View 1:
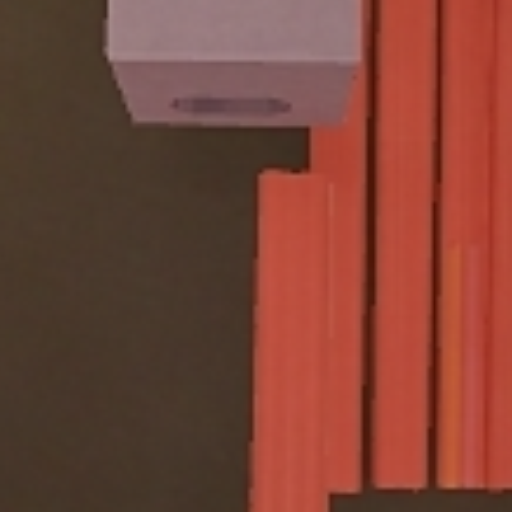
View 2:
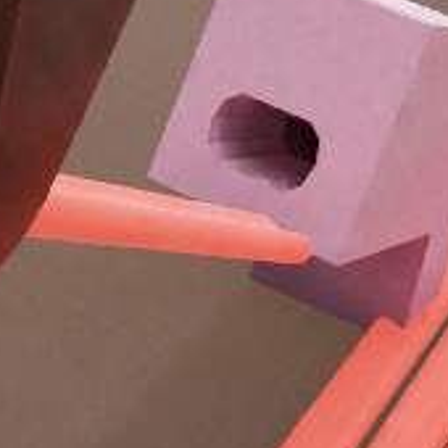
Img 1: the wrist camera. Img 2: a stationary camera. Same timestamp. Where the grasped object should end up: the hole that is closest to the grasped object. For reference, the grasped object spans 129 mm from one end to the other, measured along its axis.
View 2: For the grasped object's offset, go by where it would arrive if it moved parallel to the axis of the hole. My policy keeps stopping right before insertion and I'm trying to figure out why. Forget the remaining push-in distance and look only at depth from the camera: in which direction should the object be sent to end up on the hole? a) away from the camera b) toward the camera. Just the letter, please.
a

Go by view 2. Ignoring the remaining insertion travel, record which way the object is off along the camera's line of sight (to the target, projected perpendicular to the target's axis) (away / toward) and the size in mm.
Toward, 1 mm

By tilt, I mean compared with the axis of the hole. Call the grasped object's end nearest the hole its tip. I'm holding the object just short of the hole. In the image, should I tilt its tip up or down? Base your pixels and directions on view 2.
Up

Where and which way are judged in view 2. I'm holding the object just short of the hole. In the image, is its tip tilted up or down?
Down

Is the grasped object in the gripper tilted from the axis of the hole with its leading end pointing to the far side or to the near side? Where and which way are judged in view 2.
far side

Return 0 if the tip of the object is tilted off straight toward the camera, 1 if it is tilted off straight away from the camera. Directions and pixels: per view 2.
1
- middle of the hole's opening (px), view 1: (230, 106)
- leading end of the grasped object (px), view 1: (295, 176)
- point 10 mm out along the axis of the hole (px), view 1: (228, 217)
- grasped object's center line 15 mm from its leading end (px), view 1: (292, 335)
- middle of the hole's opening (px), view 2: (262, 142)
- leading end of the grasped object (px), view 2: (277, 239)
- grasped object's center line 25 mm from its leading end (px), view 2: (194, 226)
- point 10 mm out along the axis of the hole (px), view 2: (228, 144)
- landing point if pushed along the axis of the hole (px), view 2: (293, 235)
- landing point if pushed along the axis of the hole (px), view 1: (296, 123)
